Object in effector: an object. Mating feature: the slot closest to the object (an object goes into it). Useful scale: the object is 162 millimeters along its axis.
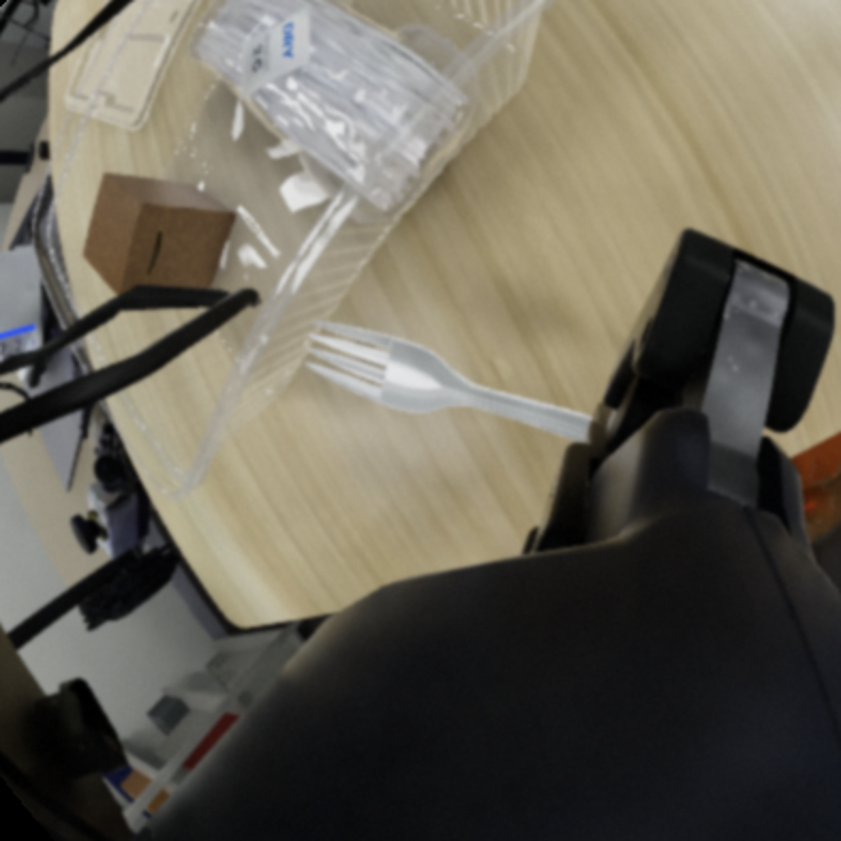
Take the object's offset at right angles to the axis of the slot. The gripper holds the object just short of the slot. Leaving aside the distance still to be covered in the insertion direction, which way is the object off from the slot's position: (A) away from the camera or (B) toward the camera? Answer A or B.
B
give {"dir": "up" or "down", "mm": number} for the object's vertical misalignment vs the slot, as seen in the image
{"dir": "up", "mm": 11}
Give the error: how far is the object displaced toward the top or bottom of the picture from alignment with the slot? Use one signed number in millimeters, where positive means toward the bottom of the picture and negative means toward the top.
-11 mm
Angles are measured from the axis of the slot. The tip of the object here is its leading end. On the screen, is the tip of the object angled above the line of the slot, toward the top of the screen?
No
